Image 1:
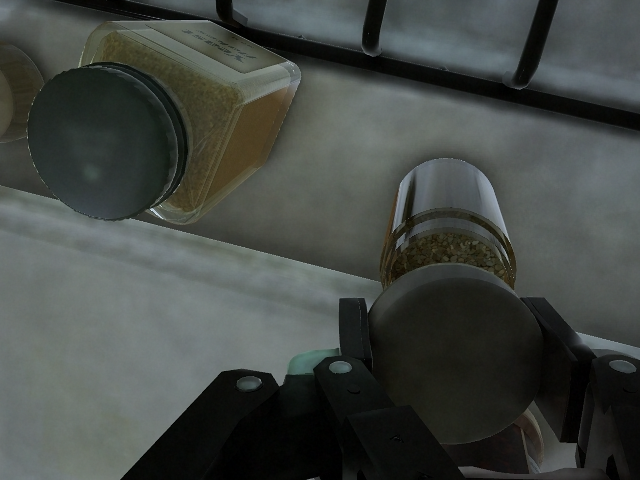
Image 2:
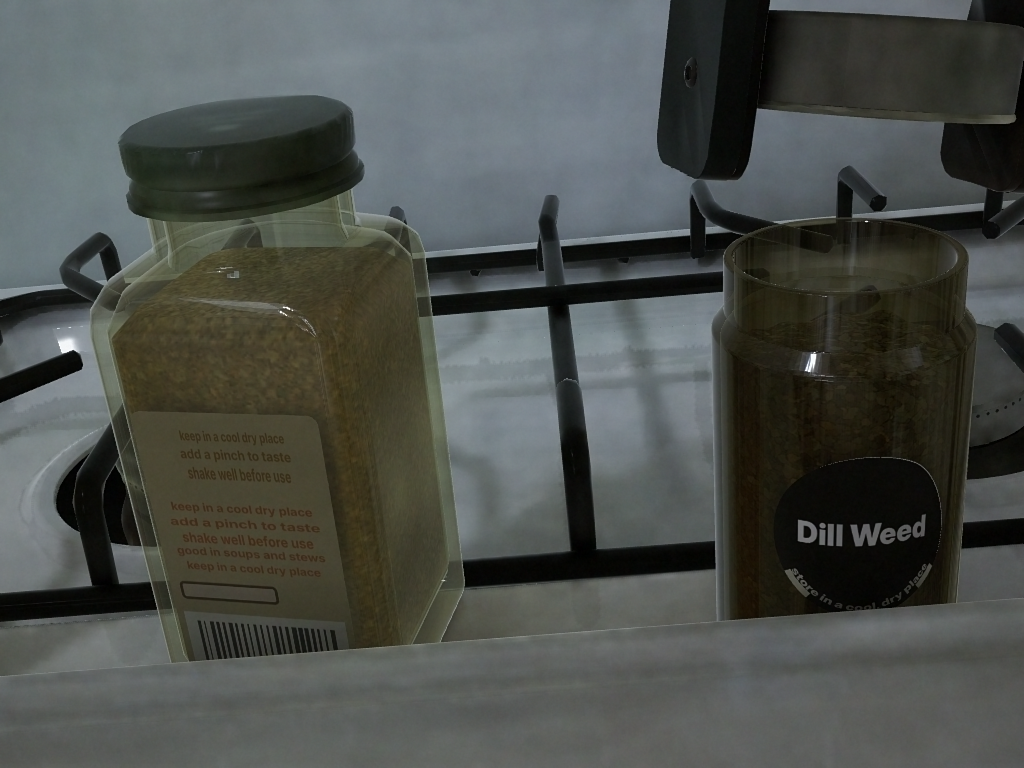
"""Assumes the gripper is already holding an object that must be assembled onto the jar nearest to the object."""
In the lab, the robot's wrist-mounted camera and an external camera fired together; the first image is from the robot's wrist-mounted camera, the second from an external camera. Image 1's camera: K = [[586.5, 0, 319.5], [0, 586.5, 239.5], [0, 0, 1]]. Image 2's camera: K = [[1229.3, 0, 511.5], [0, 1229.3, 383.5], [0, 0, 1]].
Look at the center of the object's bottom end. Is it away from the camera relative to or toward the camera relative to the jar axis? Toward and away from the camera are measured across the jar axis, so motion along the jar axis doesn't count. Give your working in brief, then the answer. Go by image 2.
Image 2: leading end at (857, 111), jar at (842, 252)
Image 1: leading end at (445, 343), jar at (447, 288)
Let g be the gap along the axis, d the offset away from image 2's camera, and s the offset to the right in image 2
s ≈ 1.7 mm
In image 2 it looks 21.6 mm out along the axis: 0.95 g + 0.33 d = 21.6
In image 1 it looks 14.6 mm out along the axis: 0.42 g - 0.77 d + 0.48 s = 14.6
Solving: g = 24.3 mm, d = -4.6 mm
=> toward

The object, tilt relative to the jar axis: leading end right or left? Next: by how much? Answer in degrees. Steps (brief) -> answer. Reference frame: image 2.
Leading end at (857, 111)
10 mm back along its center line: (866, 43)
If it were straight, that would be at (860, 44)
The difference has a component of 7.0 px right
At about 6.91 px/mm, that's 7.0 / 6.91 = 1.0 mm
Its back end leans asin(1.0 / 10) = 6° that way, so its leading end points left
=> left, 6°

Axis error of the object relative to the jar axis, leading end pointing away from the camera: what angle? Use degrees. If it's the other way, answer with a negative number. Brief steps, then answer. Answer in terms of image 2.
Leading end at (857, 111)
10 mm back along its center line: (866, 43)
If it were straight, that would be at (860, 44)
The difference has a component of 2.2 px away from the camera
At about 1.2 px/mm, that's 2.2 / 1.2 = 1.8 mm
Its back end leans asin(1.8 / 10) = 10° that way, so its leading end points toward the camera
=> -10
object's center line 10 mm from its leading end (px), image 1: (452, 359)
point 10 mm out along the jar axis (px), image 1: (447, 303)
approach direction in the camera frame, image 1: [0.18, -0.35, 0.92]
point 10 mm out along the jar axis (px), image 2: (844, 194)
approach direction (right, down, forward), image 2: [0.09, 0.91, 0.41]
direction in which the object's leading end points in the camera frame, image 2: [-0.06, 0.96, 0.27]
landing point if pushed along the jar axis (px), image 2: (853, 262)
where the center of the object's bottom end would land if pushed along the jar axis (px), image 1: (444, 302)
